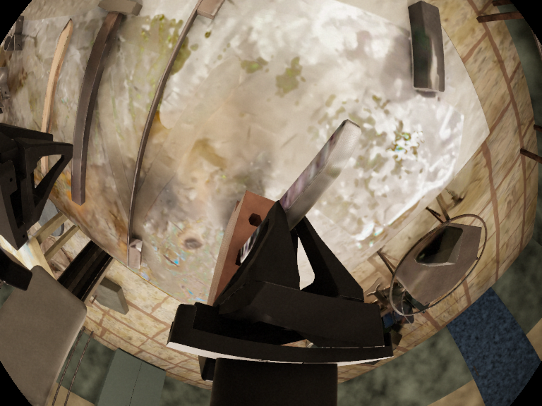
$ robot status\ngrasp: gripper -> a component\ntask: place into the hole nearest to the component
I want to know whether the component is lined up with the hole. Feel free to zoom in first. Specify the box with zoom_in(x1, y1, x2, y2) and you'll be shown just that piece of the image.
zoom_in(200, 200, 300, 300)
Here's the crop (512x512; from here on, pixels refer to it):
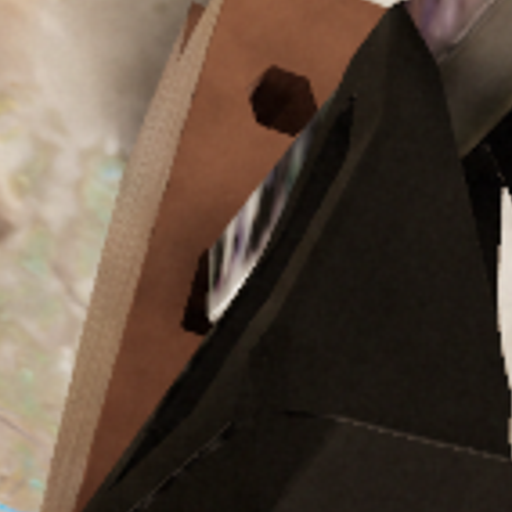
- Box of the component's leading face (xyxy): [206, 248, 283, 335]
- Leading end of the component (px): [245, 291]
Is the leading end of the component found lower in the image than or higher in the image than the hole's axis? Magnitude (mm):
Higher, 1.0 mm
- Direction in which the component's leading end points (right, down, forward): [-0.43, 0.59, 0.69]
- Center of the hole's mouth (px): [231, 300]
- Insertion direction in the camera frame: [-0.37, 0.46, 0.81]
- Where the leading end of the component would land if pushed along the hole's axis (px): [239, 296]
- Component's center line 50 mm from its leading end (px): [363, 158]
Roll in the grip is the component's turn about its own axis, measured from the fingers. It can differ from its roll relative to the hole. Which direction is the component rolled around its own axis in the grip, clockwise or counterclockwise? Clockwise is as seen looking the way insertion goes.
Counterclockwise
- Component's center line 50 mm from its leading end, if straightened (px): [341, 206]
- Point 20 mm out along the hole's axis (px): [263, 272]
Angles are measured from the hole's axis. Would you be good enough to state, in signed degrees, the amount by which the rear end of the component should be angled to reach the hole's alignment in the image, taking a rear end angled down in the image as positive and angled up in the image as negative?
+10°
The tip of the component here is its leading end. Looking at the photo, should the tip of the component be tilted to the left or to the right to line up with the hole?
To the right.
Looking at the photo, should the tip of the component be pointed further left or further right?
It should be pointed further right.
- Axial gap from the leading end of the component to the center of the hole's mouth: 3.5 mm
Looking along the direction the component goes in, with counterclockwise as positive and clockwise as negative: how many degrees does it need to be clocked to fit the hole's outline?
-11°
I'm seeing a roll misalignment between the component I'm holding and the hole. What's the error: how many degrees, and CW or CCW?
11° CCW
